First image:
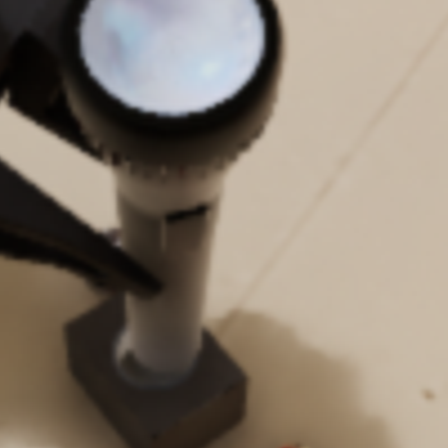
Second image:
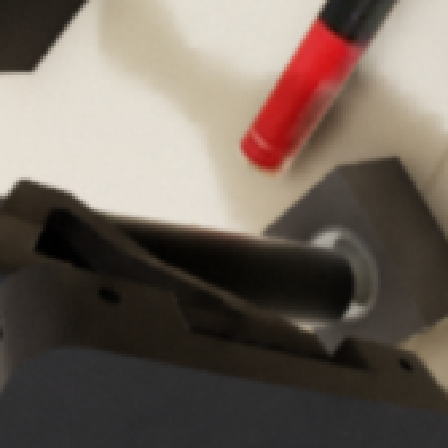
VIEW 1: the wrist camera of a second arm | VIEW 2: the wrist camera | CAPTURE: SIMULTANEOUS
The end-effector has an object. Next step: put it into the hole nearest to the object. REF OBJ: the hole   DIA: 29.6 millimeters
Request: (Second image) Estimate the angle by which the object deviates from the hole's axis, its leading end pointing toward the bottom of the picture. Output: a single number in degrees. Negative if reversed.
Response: 14
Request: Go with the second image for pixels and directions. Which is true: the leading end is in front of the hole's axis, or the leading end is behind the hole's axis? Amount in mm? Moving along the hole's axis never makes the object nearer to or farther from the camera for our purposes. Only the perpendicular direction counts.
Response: 5.0 mm behind
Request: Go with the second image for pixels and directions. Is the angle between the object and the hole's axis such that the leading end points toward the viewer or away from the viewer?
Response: away
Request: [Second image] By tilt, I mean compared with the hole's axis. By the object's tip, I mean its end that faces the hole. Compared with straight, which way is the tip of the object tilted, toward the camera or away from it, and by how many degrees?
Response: Away from the camera, 6°
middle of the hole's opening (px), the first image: [155, 352]
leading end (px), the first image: [165, 338]
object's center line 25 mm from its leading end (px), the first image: [165, 321]
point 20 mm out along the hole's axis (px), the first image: [155, 326]
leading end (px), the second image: [322, 287]
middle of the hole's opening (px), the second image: [338, 274]
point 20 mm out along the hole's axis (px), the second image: [301, 287]
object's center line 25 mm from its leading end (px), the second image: [276, 282]
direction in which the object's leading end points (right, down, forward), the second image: [0.78, 0.11, 0.62]
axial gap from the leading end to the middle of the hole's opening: 3.9 mm
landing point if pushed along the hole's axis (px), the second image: [329, 284]
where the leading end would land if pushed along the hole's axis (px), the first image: [165, 343]
